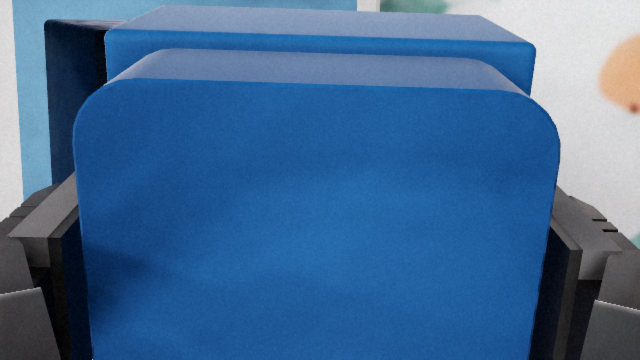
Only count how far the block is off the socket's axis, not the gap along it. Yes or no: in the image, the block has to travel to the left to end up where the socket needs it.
Yes

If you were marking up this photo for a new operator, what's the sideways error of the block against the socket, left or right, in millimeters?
Right, 30.4 mm

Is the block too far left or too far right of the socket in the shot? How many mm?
Right, 30.4 mm

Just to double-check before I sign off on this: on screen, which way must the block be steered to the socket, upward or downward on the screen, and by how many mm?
Downward, 1.6 mm

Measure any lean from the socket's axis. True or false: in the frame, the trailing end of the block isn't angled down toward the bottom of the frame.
False

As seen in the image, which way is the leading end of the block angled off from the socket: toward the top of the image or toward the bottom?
top
